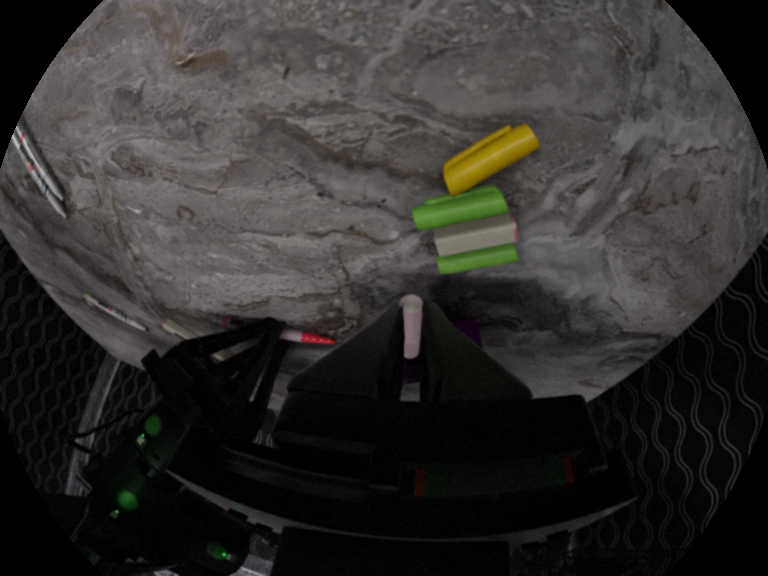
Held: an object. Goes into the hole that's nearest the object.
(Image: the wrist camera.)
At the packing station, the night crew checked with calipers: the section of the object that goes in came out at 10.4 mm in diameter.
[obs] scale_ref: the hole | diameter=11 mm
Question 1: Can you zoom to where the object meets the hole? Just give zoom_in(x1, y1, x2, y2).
zoom_in(350, 300, 450, 400)
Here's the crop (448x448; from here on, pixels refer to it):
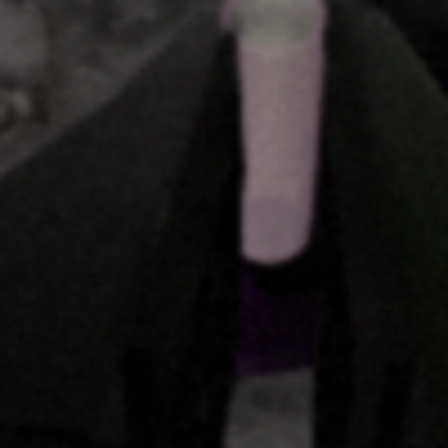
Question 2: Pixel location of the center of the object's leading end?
[268, 226]
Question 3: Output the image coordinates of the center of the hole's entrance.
[286, 257]
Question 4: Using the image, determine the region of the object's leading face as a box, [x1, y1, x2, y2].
[226, 191, 310, 263]
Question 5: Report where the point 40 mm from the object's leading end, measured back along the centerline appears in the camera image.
[273, 18]
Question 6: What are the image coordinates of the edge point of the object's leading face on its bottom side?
[270, 263]
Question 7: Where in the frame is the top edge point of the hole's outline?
[285, 216]
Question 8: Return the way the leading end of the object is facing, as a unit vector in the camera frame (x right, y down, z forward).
[0.06, 0.68, 0.73]
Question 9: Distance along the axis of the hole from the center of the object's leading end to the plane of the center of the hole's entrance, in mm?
Can't tell exactly when looking along the axis: probably 0 to 17 mm. A side view would help.
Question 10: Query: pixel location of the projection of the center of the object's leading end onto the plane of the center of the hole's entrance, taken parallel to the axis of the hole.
[267, 240]
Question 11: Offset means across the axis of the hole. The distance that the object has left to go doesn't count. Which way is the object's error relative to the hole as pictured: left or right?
Left
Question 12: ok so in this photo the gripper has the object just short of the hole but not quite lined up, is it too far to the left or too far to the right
too far to the left
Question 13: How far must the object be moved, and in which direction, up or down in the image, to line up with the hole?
2.3 mm down
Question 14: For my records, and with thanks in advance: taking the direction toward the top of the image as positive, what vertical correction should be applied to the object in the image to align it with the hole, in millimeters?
-2.3 mm
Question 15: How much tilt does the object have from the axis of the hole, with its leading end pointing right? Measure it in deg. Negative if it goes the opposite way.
-1
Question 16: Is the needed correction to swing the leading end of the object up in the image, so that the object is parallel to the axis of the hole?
yes
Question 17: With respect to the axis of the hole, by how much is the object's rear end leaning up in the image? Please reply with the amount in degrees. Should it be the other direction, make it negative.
18
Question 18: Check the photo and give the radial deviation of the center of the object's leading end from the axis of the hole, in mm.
3.3 mm
